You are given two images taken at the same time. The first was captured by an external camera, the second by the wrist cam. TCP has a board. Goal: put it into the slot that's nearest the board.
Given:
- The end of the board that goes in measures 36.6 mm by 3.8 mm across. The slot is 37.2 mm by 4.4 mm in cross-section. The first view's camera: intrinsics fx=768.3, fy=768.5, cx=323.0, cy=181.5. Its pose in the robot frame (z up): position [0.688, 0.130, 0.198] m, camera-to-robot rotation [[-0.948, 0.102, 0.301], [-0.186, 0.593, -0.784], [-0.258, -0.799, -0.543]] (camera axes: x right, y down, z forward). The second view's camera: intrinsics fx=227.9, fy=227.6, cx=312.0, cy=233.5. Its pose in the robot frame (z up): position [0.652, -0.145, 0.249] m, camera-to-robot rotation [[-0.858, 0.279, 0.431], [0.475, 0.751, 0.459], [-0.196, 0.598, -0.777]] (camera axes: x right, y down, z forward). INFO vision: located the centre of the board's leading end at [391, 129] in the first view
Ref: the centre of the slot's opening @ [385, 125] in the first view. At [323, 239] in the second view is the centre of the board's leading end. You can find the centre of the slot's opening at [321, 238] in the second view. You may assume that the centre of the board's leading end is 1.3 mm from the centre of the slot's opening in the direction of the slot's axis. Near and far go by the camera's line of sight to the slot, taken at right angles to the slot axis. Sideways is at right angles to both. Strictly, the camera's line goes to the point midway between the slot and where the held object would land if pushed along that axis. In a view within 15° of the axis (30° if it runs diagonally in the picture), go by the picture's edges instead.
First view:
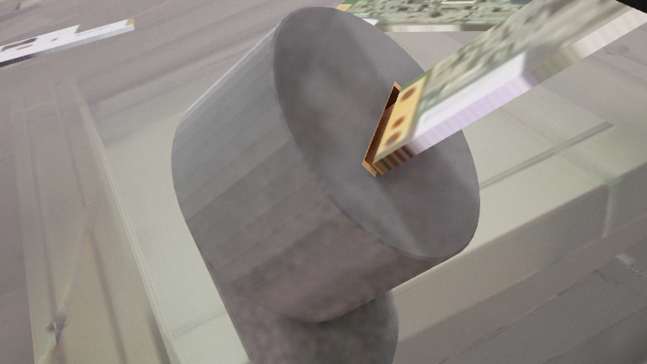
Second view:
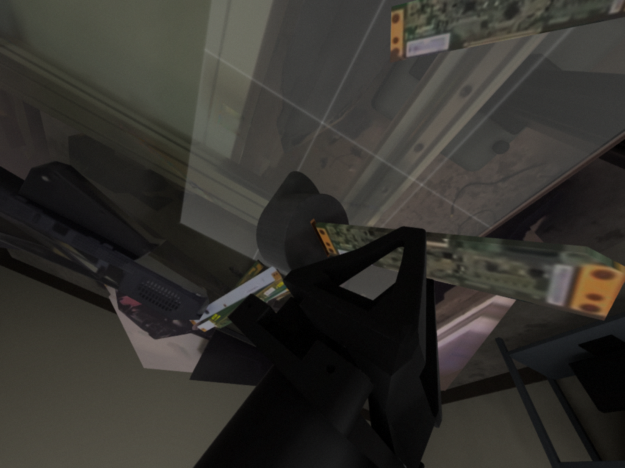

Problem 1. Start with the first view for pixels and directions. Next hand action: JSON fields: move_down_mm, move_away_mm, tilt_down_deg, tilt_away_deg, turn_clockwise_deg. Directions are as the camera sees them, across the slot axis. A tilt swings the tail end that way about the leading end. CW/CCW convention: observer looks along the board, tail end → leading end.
{"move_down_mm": -1.6, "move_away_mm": 0.9, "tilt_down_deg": -3, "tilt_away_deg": 0, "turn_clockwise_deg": 1}
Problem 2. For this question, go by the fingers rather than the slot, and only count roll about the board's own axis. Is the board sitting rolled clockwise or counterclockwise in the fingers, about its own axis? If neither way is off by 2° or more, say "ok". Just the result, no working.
ok
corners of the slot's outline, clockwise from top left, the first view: [394, 85], [404, 96], [376, 171], [364, 159]
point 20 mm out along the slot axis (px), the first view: [440, 86]
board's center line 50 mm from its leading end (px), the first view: [551, 29]
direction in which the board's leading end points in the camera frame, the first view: [-0.69, 0.42, 0.59]
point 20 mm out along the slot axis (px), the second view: [338, 242]
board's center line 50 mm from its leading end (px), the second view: [373, 248]
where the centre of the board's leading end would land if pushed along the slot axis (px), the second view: [322, 239]
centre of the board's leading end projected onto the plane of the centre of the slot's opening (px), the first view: [387, 131]
